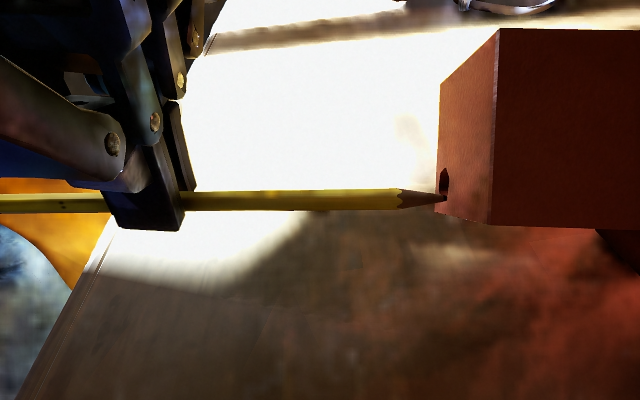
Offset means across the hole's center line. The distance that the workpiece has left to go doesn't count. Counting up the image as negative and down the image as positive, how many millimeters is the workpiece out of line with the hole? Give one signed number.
+4.8 mm
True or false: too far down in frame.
True
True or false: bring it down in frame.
False
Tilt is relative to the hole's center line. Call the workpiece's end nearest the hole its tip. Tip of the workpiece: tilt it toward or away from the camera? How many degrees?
Away, 3.5°
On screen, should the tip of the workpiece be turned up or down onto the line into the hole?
down
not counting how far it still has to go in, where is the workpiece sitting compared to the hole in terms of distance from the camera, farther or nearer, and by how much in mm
nearer, 8.6 mm
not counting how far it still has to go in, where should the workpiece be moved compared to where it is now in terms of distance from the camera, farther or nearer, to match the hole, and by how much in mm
farther, 8.6 mm
